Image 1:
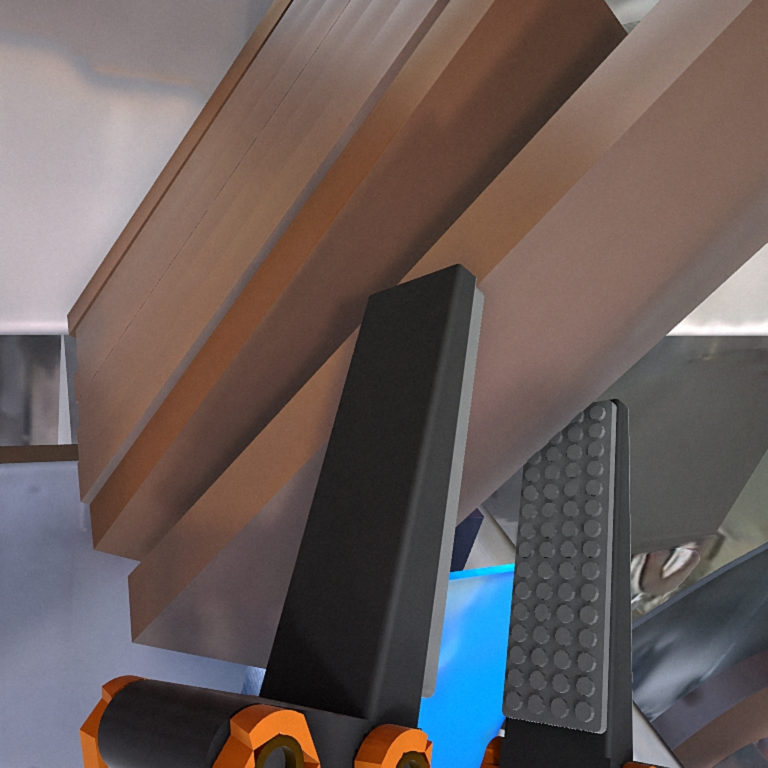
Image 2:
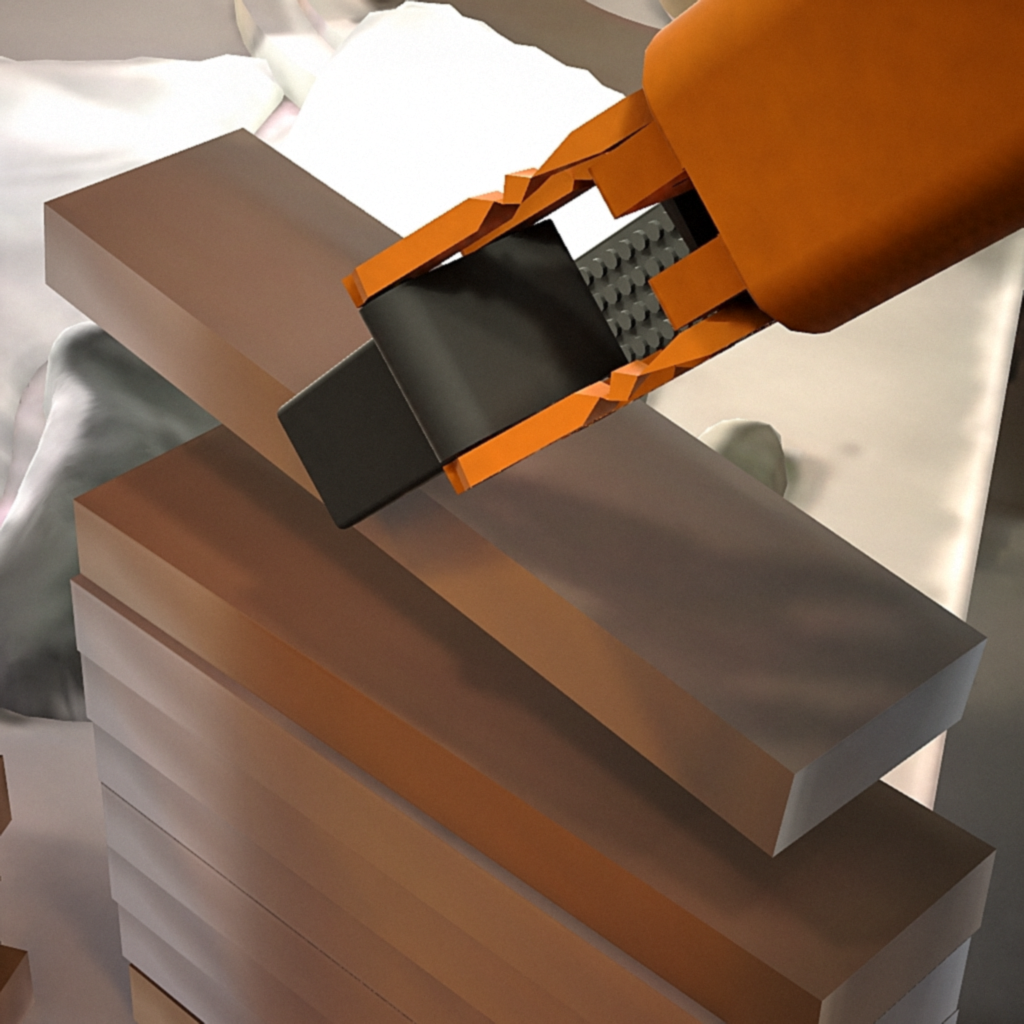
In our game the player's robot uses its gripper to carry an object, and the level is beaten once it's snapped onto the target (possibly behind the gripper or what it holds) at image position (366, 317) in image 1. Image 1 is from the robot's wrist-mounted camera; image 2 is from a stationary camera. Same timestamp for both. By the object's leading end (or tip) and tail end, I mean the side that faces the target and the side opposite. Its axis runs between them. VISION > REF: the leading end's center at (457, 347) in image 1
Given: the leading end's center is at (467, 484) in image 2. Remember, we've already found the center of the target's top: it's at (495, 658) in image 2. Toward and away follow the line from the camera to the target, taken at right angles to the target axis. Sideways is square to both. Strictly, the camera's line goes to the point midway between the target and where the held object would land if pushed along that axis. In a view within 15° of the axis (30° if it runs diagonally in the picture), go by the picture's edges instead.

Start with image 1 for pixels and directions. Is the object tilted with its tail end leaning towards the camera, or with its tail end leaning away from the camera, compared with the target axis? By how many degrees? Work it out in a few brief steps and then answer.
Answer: If it were straight, the object would be seen about 42° from end-on
It's seen about 43° from end-on
Its tail end leans 43 - 42 = 1° away from the camera, so its leading end points towards the camera
Answer: 1° away
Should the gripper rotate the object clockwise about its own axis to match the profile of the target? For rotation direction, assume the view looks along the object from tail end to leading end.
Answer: no
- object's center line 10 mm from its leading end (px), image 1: (477, 374)
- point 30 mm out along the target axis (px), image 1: (417, 379)
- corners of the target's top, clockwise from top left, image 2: (70, 499), (255, 405), (1000, 848), (822, 1003)
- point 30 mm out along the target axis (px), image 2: (500, 517)
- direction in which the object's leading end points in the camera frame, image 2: [-0.11, 0.76, 0.64]
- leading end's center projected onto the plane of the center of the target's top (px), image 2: (464, 623)
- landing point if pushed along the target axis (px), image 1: (401, 289)
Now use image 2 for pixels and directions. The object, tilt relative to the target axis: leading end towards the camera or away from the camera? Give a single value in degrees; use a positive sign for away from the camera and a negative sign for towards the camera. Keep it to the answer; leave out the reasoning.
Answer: 4
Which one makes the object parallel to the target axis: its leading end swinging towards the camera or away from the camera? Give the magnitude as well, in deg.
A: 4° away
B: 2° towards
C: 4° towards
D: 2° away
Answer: C
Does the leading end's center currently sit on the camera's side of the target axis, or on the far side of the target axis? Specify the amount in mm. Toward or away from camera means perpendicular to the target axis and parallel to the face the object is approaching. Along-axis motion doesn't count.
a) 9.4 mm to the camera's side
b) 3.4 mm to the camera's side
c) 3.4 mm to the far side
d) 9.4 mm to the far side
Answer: d
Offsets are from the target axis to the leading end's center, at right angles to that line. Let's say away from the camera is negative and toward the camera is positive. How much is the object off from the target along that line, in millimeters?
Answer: -9.4 mm
